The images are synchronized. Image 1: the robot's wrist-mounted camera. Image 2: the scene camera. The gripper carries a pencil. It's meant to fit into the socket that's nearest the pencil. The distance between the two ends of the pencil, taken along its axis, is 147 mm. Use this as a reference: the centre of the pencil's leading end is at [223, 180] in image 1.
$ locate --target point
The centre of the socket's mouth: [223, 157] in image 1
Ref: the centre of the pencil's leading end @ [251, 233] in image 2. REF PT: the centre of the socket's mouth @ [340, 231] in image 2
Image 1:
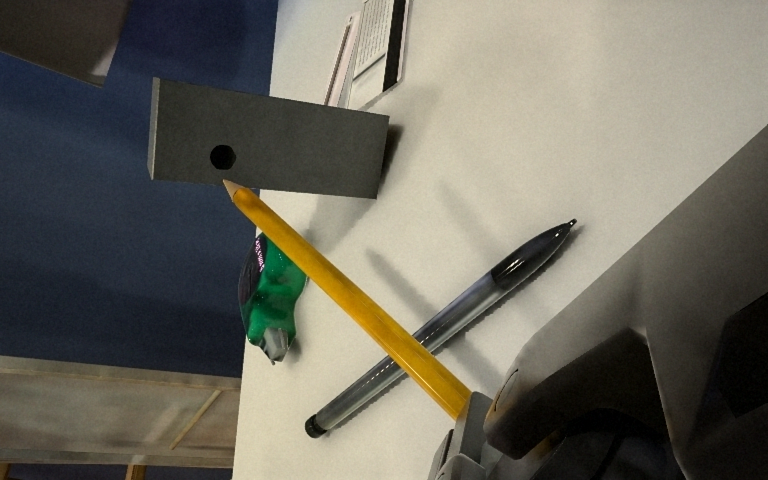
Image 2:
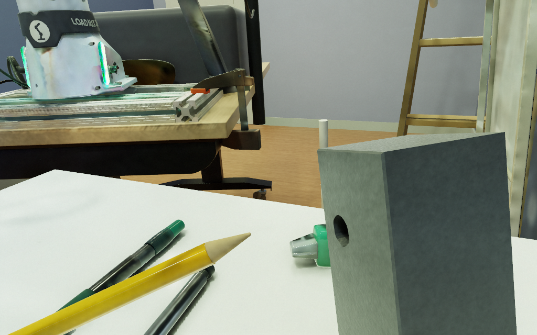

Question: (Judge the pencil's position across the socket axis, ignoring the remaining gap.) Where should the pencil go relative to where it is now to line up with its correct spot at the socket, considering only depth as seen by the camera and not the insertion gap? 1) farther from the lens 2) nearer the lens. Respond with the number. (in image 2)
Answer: 2

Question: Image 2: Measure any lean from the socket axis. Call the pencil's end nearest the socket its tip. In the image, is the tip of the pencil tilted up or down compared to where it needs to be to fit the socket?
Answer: up

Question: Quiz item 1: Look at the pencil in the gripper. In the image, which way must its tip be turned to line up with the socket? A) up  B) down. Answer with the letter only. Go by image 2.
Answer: B

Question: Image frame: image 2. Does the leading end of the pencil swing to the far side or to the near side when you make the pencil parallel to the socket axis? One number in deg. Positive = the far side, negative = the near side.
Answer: 18.9

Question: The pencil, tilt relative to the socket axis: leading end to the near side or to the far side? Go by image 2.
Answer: Near side
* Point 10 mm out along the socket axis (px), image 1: [227, 160]
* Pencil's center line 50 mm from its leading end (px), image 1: [297, 249]
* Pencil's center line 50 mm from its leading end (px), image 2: [105, 301]
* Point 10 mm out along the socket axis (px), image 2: [311, 237]
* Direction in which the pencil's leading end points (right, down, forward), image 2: [0.90, -0.43, -0.02]
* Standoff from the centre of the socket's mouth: 27.6 mm
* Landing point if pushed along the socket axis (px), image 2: [332, 216]
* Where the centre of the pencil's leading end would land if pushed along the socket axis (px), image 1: [212, 168]

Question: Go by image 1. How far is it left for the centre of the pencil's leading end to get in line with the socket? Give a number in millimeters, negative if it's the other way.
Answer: -4.5

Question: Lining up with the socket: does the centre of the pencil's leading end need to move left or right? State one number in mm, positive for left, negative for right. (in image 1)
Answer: -4.5

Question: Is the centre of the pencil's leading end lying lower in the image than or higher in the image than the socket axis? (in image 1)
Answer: Lower
